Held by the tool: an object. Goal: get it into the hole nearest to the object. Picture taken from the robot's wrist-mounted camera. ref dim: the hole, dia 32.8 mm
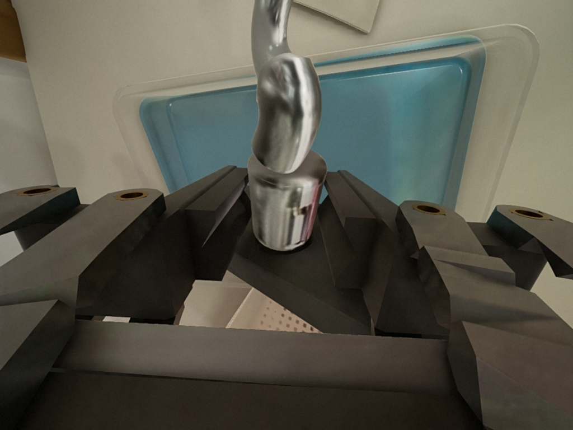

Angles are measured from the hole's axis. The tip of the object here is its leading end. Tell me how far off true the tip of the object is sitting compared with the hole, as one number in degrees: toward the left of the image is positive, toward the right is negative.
6°
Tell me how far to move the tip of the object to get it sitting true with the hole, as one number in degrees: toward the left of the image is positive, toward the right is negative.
-6°
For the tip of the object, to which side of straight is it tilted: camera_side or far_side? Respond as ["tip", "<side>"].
["tip", "far_side"]
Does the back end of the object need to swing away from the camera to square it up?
Yes
